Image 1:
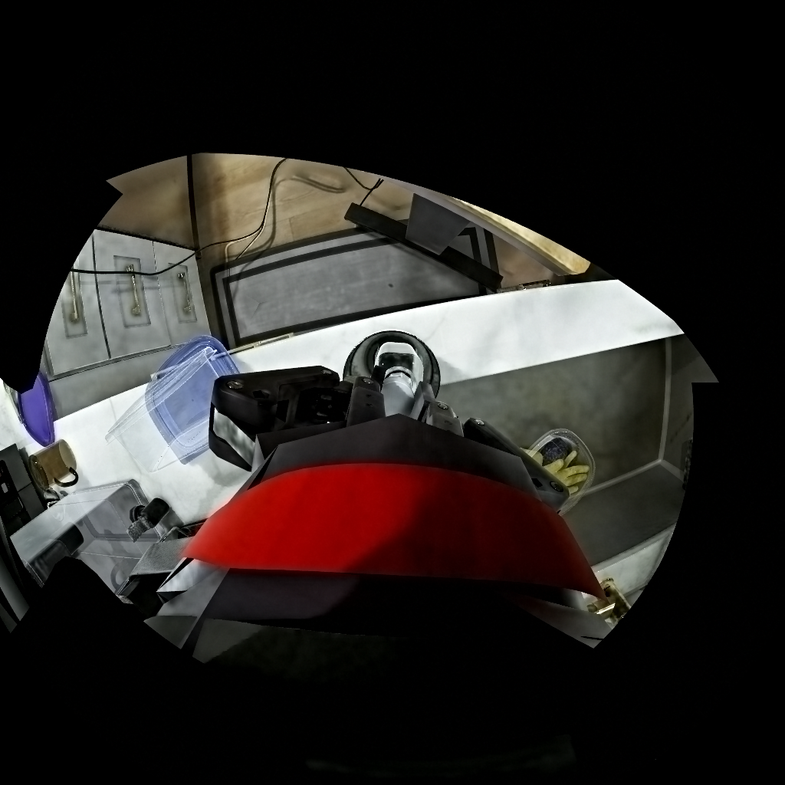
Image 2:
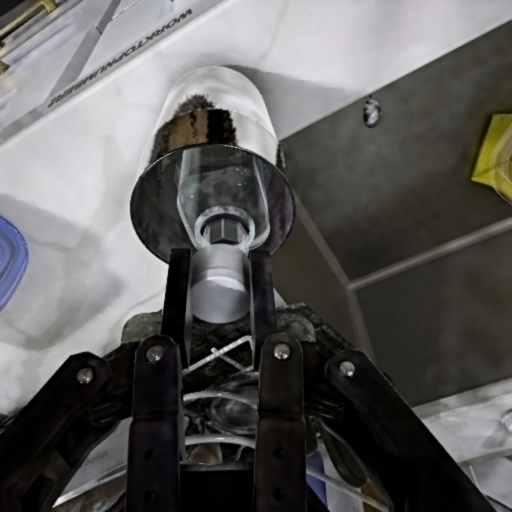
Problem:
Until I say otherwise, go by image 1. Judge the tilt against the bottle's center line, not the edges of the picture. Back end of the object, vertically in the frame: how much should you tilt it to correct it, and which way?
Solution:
2.4°, down

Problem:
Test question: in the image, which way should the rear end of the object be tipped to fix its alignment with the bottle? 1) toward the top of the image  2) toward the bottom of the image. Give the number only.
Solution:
2

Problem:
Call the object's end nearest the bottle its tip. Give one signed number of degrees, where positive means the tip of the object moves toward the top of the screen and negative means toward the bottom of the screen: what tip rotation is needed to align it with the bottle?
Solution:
2.4

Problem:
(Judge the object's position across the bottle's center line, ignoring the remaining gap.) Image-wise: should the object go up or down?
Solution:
Up

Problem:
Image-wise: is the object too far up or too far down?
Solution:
Too far down

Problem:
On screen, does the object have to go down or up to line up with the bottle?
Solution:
Up

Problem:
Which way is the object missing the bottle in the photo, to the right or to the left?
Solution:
It's missing it to the left.

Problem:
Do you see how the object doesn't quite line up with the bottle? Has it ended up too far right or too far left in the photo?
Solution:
It's ended up too far left.

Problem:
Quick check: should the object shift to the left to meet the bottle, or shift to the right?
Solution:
It should shift to the right.
